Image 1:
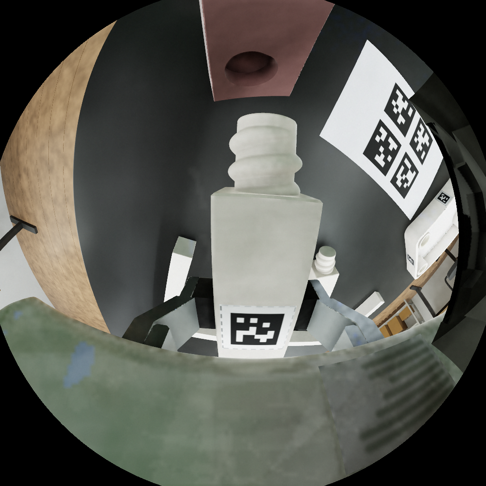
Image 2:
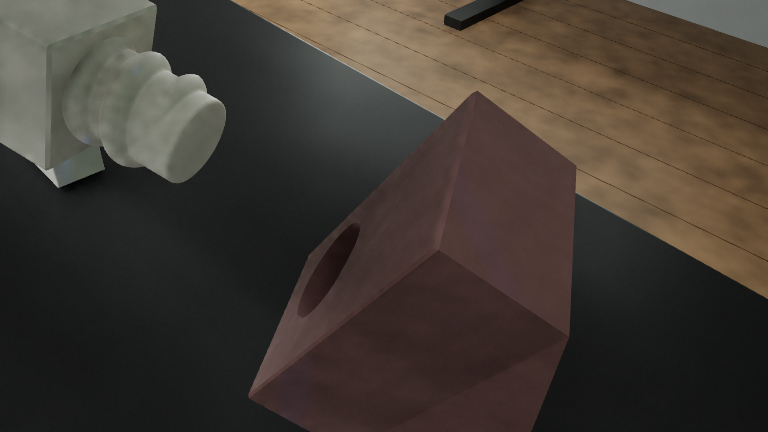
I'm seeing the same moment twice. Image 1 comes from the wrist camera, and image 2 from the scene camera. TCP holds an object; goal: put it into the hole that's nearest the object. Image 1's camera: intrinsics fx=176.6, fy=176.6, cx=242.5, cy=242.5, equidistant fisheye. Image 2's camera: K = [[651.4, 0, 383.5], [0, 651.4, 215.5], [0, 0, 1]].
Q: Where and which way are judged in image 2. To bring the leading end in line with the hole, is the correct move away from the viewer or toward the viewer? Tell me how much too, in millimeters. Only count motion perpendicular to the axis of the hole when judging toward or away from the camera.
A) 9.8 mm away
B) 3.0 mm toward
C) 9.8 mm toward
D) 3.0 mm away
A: D
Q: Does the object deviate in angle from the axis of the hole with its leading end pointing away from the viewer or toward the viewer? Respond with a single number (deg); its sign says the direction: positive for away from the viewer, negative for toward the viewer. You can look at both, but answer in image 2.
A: -21
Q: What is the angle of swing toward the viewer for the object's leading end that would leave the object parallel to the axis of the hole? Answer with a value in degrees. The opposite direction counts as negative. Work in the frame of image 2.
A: -21
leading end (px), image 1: (267, 122)
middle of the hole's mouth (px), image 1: (252, 69)
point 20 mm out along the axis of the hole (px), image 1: (262, 95)
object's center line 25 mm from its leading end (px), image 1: (263, 191)
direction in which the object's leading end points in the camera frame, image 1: [0.04, -0.93, -0.36]
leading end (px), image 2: (198, 143)
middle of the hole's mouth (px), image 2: (328, 268)
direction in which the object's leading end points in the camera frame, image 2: [0.86, 0.50, -0.10]
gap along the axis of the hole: 39.9 mm
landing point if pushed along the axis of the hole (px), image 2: (350, 240)
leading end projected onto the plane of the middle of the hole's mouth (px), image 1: (244, 58)
